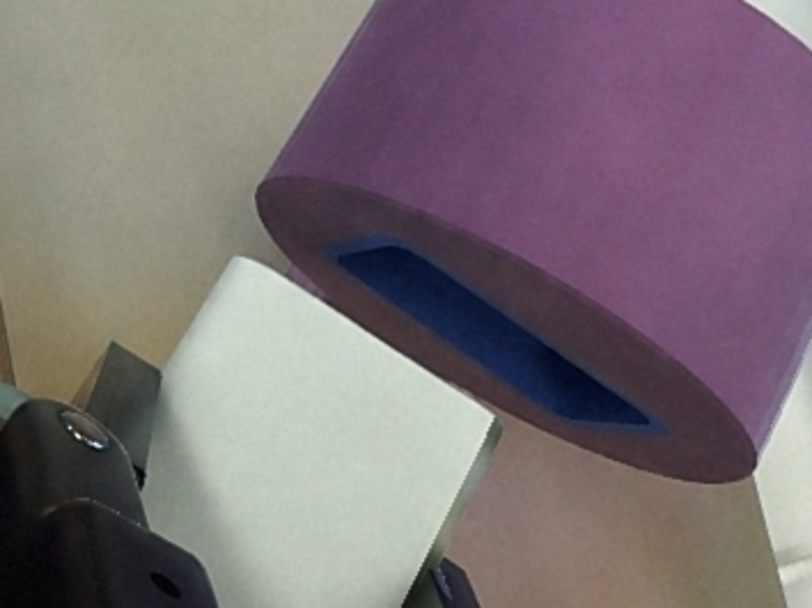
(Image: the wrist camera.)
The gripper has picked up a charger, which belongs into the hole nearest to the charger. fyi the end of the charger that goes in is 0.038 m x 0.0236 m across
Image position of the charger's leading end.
(355, 349)
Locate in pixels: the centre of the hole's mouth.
(487, 338)
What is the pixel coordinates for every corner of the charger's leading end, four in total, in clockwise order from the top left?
(237, 246), (518, 421), (462, 442), (214, 287)
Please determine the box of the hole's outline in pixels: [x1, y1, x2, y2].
[328, 242, 664, 426]
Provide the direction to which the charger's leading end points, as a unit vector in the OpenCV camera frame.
[0.50, -0.78, 0.38]
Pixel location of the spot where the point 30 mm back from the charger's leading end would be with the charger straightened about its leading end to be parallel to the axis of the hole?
(228, 573)
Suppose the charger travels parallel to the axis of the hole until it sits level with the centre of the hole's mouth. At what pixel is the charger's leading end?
(407, 259)
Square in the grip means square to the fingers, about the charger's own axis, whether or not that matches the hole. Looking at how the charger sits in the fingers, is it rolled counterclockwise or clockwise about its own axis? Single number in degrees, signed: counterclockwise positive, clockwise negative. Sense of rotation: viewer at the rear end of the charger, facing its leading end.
+8
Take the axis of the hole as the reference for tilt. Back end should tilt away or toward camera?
away
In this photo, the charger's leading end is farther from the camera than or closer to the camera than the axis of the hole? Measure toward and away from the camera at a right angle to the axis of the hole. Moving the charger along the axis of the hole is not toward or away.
closer
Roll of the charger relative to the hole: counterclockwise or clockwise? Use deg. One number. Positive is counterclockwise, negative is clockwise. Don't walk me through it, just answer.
+12
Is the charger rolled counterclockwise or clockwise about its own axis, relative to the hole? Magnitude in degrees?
counterclockwise, 12°
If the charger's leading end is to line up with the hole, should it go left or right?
right
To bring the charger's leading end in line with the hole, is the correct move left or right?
right
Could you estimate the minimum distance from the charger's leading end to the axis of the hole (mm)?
19.6 mm
